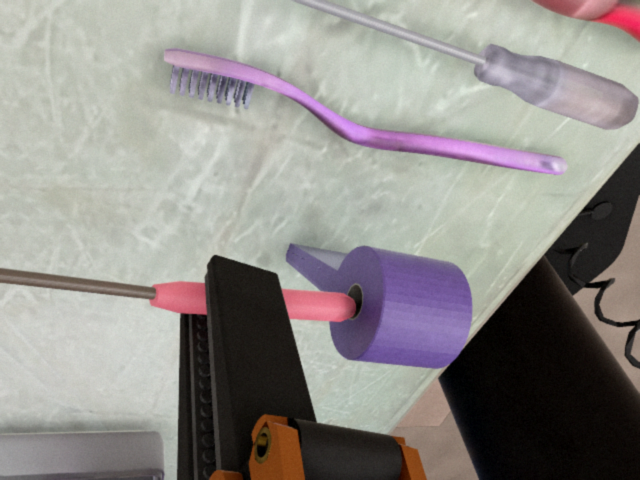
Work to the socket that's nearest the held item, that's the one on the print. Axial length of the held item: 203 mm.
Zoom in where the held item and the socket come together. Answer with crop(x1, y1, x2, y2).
crop(230, 240, 380, 390)
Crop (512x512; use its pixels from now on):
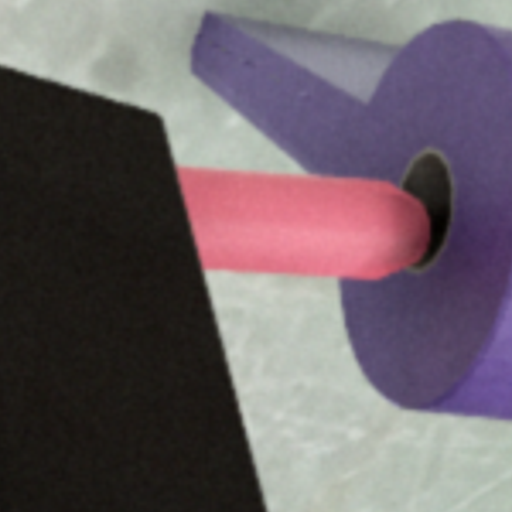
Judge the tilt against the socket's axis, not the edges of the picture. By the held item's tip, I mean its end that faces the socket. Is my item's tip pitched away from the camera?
Yes.
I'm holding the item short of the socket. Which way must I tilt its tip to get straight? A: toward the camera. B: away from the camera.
A
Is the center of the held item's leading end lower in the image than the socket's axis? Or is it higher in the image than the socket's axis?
lower
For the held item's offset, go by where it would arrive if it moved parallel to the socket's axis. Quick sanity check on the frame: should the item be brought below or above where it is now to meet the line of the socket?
Above
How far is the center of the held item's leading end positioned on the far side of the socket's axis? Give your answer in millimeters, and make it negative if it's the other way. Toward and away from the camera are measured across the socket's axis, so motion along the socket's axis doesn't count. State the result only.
-2.6
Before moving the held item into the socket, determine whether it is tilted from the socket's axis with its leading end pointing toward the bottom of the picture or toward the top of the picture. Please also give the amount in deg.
up, 2°
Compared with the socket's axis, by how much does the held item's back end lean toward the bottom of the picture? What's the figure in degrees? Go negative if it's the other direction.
2
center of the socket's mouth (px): (423, 211)
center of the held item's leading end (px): (407, 231)
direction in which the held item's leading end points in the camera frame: [0.75, 0.14, 0.64]
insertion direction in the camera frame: [0.90, 0.17, 0.40]
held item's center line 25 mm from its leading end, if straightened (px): (180, 200)
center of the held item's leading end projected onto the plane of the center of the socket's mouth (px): (431, 235)
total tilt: 17°
